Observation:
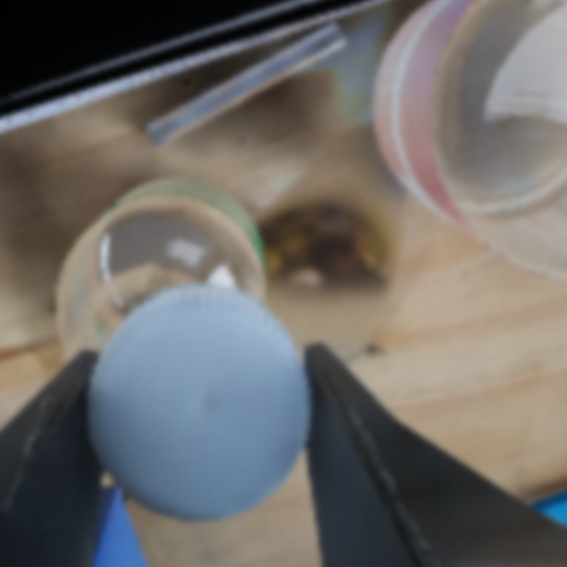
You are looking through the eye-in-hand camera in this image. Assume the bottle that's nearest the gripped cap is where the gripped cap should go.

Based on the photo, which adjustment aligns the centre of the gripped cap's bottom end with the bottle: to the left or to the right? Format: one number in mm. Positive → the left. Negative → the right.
+10.7
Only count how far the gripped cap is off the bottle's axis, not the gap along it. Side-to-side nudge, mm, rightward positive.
-10.7 mm
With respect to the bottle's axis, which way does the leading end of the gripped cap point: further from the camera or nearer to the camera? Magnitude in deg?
7° further
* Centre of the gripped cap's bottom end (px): (201, 380)
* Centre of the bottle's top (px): (138, 363)
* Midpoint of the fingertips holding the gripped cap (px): (199, 337)
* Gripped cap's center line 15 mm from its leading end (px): (199, 400)
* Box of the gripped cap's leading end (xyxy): [102, 282, 299, 479]
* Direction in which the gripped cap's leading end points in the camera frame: [0.00, -0.02, 1.00]
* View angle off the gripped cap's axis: 11°
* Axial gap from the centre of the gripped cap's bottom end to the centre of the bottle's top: 6.3 mm
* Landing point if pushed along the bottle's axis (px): (203, 369)
